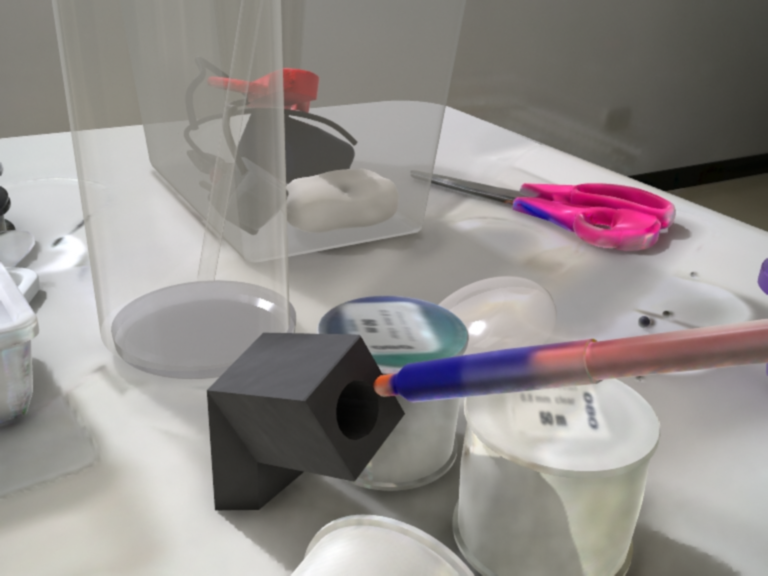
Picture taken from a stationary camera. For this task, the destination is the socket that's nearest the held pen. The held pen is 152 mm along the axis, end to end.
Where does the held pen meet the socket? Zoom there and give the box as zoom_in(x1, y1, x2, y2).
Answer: zoom_in(290, 300, 470, 480)
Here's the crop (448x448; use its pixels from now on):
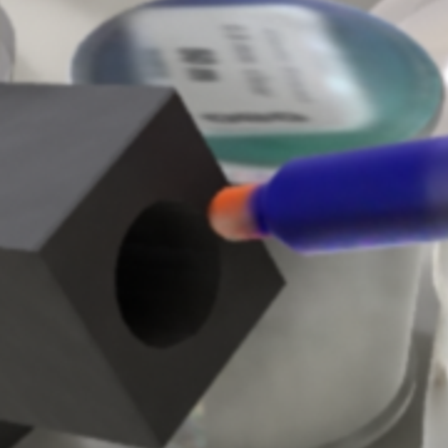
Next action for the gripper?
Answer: Tilt the held pen's tail end 8° toward the bottom of the picture, pivoting on its leading end. Shift the held pen 7 mm toward the bottom of the picture and 4 mm nearer to the camera. Then push it straight in.
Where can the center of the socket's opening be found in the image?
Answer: (169, 273)
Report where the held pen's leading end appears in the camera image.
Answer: (221, 215)
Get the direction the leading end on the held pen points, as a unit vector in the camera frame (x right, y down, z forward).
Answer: [-0.73, 0.16, 0.67]
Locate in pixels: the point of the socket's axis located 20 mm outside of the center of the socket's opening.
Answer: (312, 289)
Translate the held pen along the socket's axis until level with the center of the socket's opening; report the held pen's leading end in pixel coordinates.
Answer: (200, 213)
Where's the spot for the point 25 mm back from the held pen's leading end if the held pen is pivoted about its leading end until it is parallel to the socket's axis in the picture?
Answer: (406, 230)
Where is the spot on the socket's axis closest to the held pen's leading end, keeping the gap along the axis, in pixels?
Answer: (189, 275)
